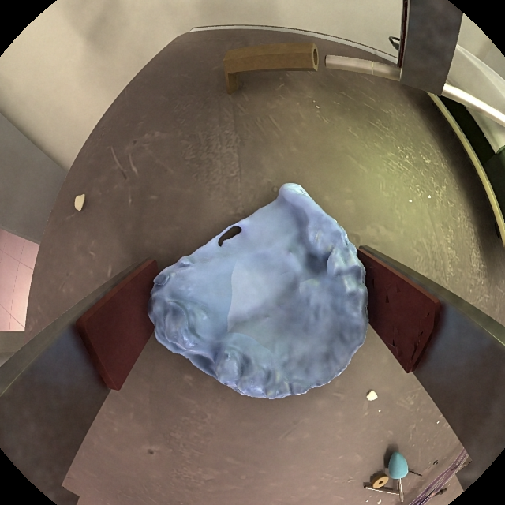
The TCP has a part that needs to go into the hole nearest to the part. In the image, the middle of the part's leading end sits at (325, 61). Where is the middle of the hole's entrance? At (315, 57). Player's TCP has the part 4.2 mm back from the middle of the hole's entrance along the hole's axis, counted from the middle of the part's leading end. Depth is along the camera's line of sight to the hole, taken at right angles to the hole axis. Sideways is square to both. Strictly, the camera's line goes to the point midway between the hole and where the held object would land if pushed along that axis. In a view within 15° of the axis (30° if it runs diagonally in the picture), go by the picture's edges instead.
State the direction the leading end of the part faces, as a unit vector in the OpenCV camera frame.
[-0.90, -0.27, 0.34]
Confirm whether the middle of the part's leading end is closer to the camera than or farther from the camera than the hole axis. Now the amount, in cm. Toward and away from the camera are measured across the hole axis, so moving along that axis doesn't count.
Hard to tell from this view: probably between 0.30 cm closer and 0.90 cm farther. I'd look again from closer, or from another side.
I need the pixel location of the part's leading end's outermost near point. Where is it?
(324, 61)
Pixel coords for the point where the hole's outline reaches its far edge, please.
(317, 57)
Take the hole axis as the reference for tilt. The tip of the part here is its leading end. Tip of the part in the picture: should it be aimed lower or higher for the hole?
lower
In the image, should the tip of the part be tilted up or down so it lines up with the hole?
down
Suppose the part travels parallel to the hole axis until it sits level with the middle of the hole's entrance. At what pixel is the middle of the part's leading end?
(317, 60)
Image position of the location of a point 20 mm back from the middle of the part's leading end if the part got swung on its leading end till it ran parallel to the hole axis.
(362, 65)
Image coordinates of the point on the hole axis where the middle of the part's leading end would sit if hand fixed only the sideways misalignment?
(323, 57)
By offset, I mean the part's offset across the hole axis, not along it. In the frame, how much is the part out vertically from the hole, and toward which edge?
2.2 mm, toward the bottom edge
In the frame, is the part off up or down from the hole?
down
